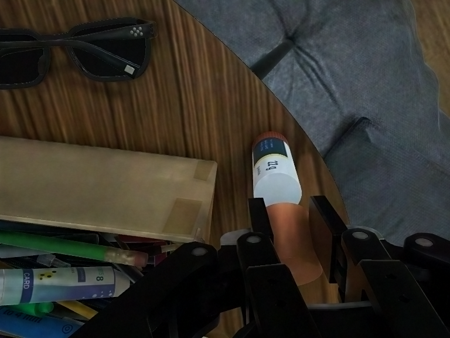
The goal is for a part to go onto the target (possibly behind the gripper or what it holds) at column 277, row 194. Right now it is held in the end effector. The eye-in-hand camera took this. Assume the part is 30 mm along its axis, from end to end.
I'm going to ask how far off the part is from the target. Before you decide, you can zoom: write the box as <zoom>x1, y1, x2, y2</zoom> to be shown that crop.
<zoom>200, 90, 370, 260</zoom>
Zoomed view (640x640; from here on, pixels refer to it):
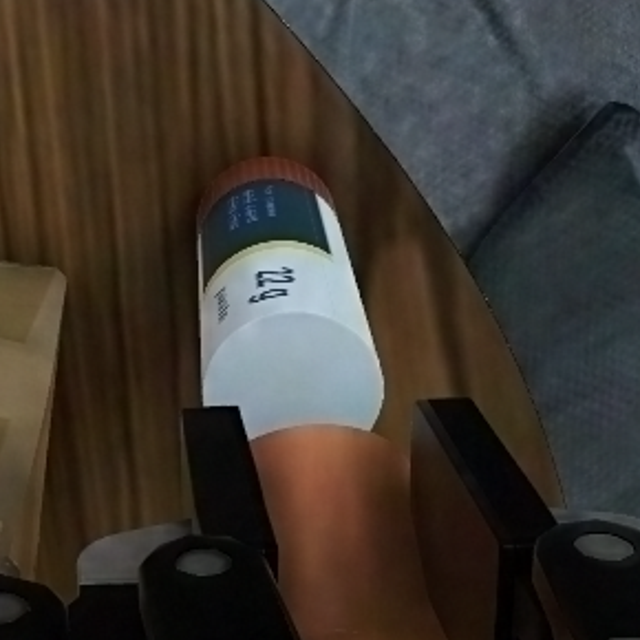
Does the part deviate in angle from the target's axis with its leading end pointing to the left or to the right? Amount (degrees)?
Left, 1°
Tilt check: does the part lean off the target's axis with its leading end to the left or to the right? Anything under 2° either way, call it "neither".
neither
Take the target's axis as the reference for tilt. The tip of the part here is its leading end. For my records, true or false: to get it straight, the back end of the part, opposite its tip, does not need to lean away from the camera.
True
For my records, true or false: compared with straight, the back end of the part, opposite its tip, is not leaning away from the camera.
False
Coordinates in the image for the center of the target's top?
(292, 393)
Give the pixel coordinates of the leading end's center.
(307, 490)
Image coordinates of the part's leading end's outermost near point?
(297, 424)
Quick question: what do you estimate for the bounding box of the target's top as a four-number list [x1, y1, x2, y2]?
[203, 312, 384, 471]
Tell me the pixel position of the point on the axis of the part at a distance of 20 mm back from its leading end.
(329, 622)
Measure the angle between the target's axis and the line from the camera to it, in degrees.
28°
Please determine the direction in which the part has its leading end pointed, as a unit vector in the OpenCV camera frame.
[-0.03, -0.71, 0.71]
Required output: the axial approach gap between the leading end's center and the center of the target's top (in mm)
26.7 mm
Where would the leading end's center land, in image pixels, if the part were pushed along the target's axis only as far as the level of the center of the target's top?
(292, 395)
